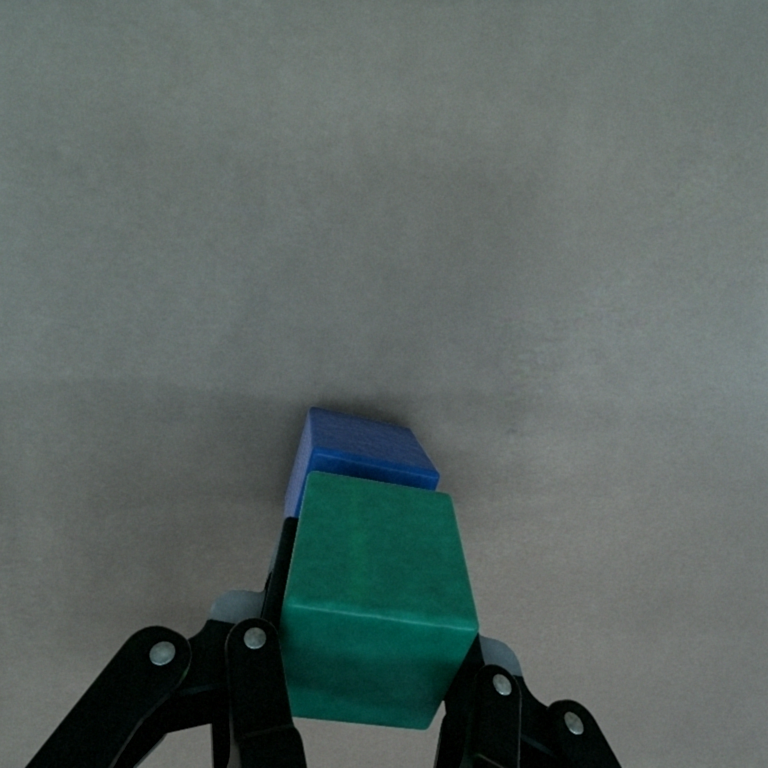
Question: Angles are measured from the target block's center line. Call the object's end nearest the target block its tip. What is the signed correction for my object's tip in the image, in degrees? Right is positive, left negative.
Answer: -11°
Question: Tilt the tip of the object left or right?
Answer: Left
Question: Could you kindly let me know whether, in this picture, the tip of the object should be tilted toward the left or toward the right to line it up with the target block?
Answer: The tip should be tilted toward the left.
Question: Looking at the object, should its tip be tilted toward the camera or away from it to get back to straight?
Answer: away
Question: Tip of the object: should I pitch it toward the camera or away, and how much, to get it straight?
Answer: Away, 11°
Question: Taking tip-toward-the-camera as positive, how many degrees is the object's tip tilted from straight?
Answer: 11 degrees
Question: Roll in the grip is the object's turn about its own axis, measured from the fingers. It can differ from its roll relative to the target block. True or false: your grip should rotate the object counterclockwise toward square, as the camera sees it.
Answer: False
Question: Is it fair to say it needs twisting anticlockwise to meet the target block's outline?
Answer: No
